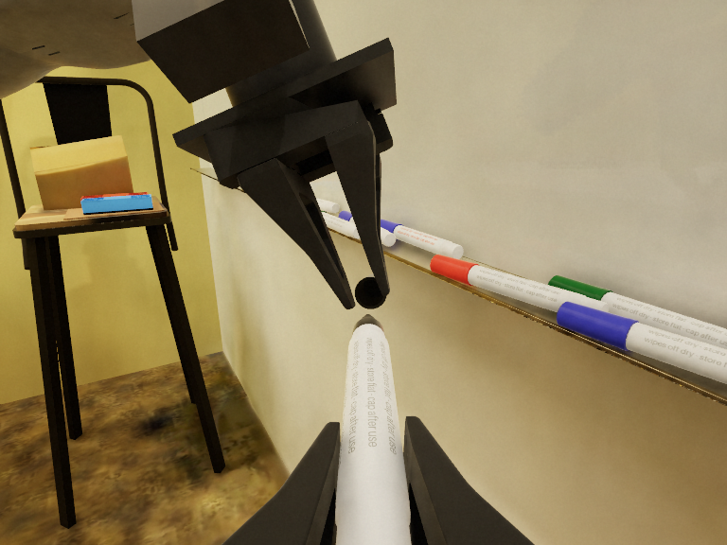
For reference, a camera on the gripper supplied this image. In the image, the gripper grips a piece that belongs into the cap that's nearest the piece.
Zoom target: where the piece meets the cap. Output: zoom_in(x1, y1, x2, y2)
zoom_in(340, 250, 450, 360)
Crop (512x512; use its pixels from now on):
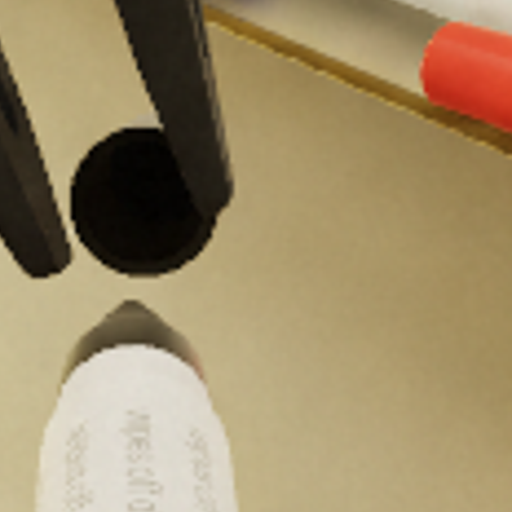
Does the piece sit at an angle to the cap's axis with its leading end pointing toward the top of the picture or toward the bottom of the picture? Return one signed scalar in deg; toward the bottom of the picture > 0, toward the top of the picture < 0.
-11
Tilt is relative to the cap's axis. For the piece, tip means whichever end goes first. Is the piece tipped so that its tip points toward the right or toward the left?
Its tip points toward the left.
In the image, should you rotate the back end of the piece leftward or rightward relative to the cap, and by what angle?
Leftward, 4°
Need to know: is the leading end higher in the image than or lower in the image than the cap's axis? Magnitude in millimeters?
6.9 mm lower
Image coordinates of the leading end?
[131, 310]
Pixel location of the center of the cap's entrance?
[144, 202]
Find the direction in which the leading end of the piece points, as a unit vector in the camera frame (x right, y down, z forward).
[0.00, -0.26, 0.97]
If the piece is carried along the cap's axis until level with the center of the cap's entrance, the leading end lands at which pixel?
[151, 261]
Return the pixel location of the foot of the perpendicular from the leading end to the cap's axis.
[122, 242]
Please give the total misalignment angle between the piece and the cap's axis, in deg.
12
